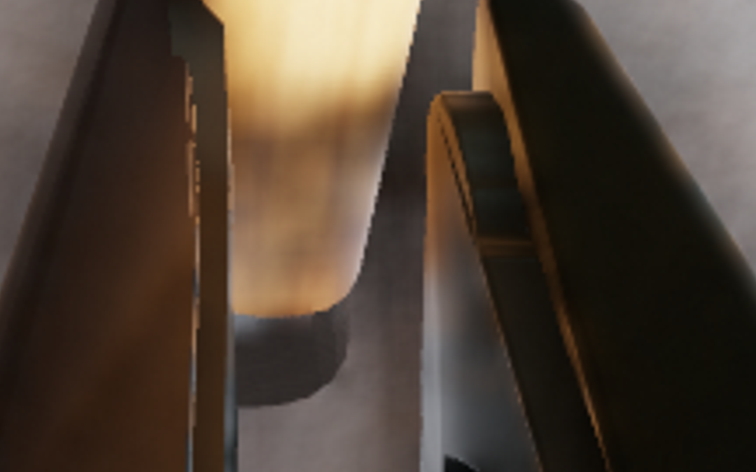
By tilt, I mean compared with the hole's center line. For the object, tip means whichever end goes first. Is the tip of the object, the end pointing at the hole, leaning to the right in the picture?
No
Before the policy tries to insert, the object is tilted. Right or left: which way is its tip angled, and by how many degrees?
Left, 5 degrees
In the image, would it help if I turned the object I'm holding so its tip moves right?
Yes
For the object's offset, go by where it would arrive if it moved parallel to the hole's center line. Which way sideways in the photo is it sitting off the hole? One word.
right
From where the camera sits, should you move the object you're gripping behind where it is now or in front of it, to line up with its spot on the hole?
In front
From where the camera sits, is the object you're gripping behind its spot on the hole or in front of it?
Behind
